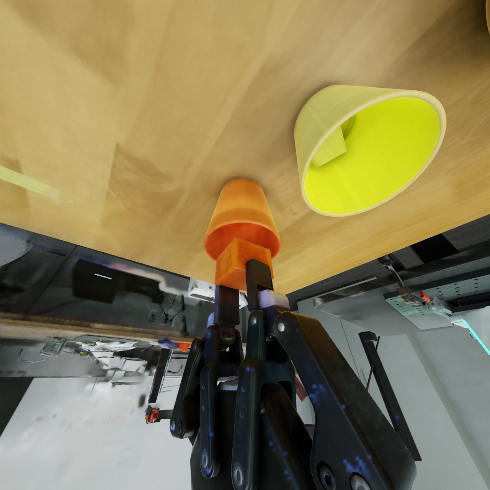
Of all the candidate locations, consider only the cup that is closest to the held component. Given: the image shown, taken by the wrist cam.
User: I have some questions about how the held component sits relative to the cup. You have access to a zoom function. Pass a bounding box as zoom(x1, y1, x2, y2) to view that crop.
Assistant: zoom(180, 160, 350, 330)
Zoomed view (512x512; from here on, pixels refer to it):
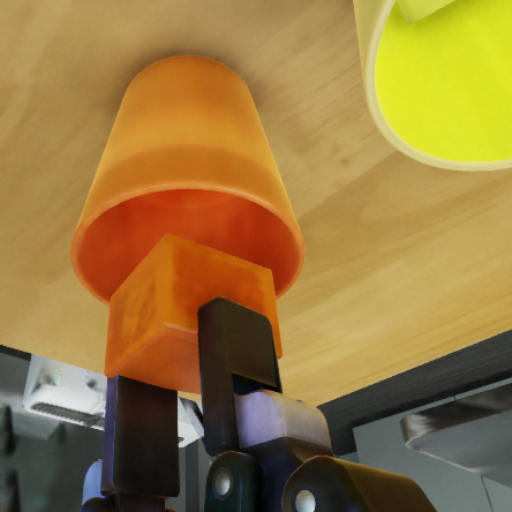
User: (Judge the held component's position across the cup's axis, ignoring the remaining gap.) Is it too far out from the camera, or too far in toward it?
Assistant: Too far in toward the camera, 8.4 mm.
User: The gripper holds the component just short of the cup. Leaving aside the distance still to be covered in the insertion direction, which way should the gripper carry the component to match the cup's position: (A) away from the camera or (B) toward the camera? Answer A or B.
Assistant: A
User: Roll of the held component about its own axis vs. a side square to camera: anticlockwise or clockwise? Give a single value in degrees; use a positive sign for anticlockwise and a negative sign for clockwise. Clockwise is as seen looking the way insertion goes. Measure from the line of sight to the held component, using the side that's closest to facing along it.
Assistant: -33
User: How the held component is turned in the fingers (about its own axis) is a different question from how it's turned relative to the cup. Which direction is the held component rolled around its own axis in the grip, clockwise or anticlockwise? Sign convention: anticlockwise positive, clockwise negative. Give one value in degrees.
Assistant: 10
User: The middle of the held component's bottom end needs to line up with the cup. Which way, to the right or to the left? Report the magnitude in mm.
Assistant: Left, 0.1 mm
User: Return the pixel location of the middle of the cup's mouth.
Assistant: (188, 266)
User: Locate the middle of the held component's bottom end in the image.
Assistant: (188, 283)
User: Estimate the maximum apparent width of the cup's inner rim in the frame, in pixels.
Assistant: 220 px
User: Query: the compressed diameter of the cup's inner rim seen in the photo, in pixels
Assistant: 132 px
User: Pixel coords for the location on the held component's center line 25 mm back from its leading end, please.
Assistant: (191, 358)
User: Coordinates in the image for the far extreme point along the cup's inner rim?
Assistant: (188, 322)
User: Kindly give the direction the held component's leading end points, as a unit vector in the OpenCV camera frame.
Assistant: [-0.04, -0.80, 0.60]
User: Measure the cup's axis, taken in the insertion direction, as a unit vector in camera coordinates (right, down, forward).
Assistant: [-0.02, -0.79, 0.61]
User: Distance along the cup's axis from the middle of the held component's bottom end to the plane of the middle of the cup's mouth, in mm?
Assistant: 12.4 mm
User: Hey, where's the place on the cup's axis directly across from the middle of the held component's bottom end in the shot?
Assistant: (188, 298)
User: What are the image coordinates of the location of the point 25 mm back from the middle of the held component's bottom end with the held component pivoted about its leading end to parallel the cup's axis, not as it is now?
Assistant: (189, 357)
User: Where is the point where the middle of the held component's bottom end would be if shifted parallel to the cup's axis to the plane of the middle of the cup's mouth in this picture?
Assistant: (188, 251)
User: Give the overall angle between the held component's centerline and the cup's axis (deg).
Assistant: 2 deg
